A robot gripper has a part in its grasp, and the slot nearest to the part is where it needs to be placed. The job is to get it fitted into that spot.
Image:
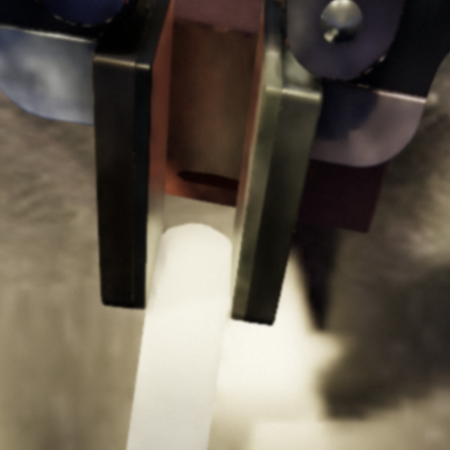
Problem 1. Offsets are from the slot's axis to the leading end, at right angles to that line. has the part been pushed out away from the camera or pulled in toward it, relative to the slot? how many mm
pushed out away from the camera, 4.3 mm
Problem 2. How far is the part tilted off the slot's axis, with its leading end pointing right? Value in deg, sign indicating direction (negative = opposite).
-6
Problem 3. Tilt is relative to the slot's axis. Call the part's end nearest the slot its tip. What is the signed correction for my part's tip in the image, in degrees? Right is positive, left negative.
6°
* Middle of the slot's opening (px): (216,181)
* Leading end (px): (197,227)
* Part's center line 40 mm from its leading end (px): (177,415)
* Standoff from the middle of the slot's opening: 7.5 mm
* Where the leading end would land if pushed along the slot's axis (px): (205,200)
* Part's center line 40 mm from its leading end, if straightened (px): (147,410)
